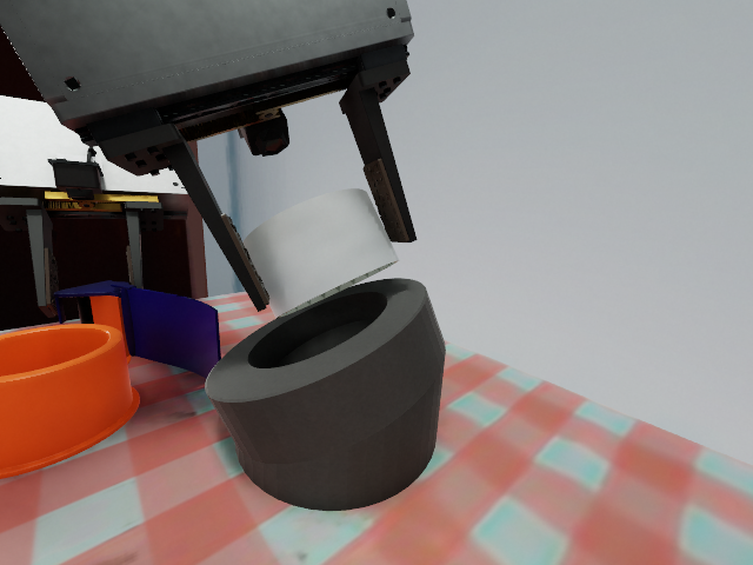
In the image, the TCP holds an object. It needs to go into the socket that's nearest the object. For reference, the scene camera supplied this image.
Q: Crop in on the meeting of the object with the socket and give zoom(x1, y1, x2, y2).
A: zoom(140, 80, 440, 380)
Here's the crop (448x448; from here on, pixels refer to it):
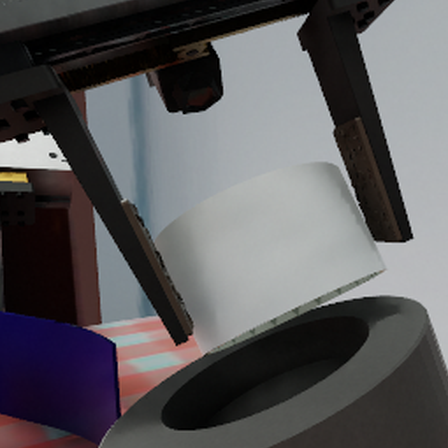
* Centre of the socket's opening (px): [267, 364]
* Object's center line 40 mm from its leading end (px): [255, 223]
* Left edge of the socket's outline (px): [161, 411]
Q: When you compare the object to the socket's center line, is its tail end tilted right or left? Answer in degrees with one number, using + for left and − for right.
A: 2
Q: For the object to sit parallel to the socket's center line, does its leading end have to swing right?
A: No
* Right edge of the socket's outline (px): [365, 321]
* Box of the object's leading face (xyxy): [202, 268, 387, 356]
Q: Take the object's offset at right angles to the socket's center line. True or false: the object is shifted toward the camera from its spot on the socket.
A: False
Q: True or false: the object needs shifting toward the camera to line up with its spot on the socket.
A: True
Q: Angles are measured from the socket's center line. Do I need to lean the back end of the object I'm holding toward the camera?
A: Yes.
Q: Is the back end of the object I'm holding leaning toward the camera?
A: No.
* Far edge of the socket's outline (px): [260, 338]
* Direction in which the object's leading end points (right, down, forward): [0.43, 0.90, -0.01]
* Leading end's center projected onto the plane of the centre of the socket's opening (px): [308, 338]
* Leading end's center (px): [297, 312]
